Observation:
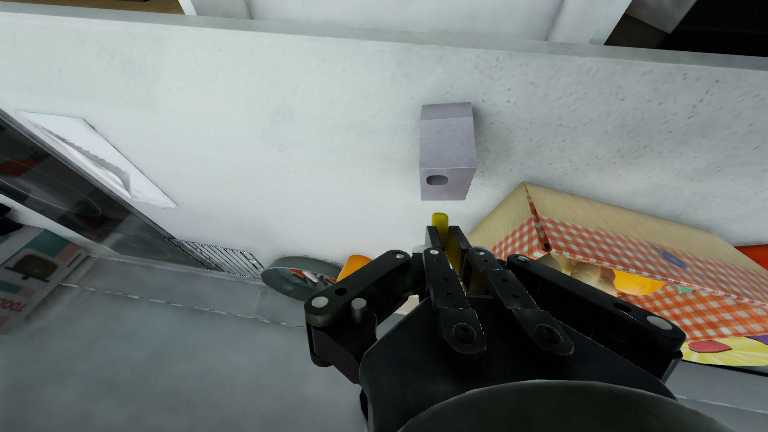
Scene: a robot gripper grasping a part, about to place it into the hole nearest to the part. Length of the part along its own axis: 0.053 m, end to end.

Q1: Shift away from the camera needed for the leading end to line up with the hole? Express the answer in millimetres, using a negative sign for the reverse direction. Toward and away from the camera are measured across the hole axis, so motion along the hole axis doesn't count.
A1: -6
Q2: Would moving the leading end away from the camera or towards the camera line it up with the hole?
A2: towards
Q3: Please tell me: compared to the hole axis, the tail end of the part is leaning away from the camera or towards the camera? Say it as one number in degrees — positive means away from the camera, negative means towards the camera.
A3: 0
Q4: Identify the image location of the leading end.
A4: [440, 214]
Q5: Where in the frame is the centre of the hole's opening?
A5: [436, 180]
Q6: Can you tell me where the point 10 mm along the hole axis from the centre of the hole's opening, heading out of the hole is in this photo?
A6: [437, 192]
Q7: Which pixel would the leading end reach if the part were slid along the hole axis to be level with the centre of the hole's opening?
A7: [439, 184]
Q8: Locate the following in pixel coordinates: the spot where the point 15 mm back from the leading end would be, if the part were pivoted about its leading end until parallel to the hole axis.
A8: [440, 233]
